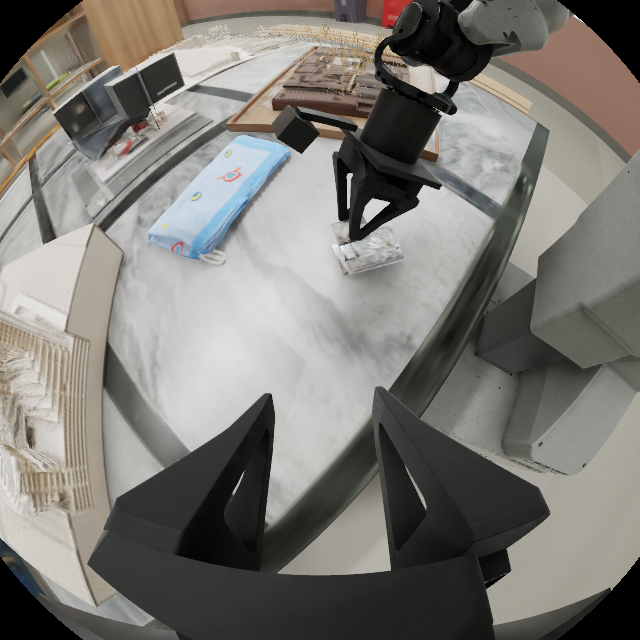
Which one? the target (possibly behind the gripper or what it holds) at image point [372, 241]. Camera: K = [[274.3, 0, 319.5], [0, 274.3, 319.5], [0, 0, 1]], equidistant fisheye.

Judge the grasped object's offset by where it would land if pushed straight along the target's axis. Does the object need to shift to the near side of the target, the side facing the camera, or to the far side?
far
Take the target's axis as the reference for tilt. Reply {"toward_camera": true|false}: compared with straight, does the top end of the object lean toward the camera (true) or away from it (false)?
{"toward_camera": false}
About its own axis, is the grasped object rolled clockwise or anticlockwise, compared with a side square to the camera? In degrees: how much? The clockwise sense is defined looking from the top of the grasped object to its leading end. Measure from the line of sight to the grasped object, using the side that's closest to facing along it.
anticlockwise, 10°
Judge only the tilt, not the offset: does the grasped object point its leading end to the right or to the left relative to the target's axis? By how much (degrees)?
right, 13°
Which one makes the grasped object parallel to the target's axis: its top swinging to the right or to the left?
right
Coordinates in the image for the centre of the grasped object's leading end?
x=351, y=232
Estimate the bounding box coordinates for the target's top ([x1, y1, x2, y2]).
[347, 227, 396, 257]
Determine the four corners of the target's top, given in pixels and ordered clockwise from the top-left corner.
x=347, y=235, x=386, y=227, x=396, y=247, x=356, y=257
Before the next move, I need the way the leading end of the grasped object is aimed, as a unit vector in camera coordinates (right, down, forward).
[0.22, 0.47, 0.86]
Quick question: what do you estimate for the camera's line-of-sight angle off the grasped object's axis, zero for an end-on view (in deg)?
47°
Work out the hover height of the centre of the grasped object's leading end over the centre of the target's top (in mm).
26.4 mm
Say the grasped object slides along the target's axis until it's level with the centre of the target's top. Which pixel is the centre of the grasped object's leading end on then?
x=350, y=245
